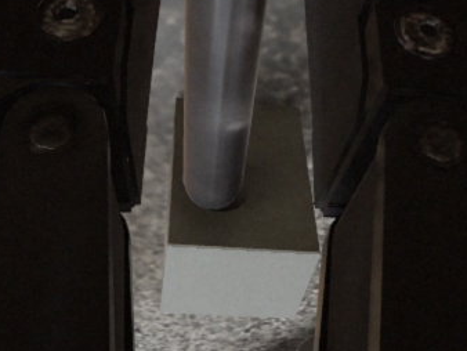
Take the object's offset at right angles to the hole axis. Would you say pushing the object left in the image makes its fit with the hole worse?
Yes
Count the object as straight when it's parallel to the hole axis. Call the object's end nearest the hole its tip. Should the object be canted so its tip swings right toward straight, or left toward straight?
Left
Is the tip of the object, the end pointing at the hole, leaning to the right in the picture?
Yes
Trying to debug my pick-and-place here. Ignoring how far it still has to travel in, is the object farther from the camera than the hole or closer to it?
Closer
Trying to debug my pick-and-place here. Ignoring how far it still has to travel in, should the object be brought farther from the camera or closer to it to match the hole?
Farther
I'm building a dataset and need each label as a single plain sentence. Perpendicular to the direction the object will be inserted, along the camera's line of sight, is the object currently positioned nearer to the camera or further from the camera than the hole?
It is positioned nearer to the camera.
